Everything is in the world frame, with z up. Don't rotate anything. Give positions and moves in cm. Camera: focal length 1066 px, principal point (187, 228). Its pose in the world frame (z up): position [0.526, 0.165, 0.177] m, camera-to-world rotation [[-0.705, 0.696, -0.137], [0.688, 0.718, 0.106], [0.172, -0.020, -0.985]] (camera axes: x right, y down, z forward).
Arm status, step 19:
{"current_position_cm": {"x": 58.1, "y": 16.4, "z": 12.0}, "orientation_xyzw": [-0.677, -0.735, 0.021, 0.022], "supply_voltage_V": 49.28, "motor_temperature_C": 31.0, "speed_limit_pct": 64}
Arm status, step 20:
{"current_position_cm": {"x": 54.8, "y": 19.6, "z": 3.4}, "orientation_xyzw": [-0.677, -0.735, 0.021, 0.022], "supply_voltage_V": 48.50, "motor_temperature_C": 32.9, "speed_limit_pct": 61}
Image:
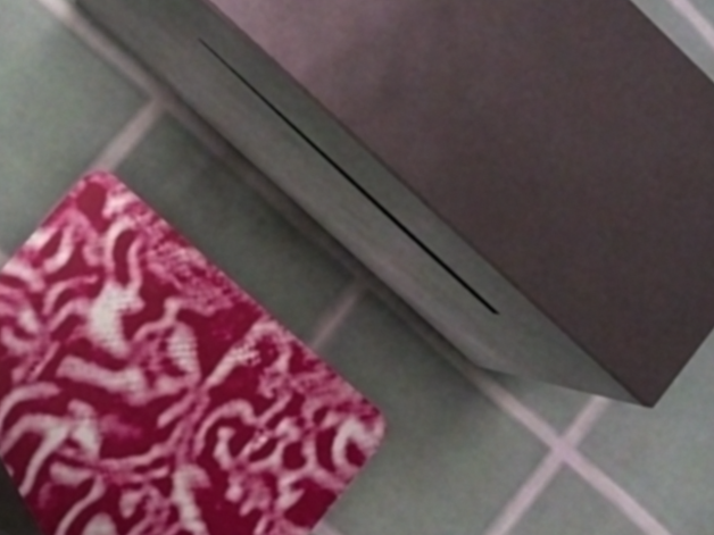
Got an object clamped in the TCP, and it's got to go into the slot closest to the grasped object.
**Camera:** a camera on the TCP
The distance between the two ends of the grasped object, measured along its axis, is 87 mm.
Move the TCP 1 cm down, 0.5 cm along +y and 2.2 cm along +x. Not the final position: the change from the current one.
{"x": 2.2, "y": 0.5, "z": -1.0}
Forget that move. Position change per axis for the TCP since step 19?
{"x": -3.3, "y": 3.2, "z": -8.6}
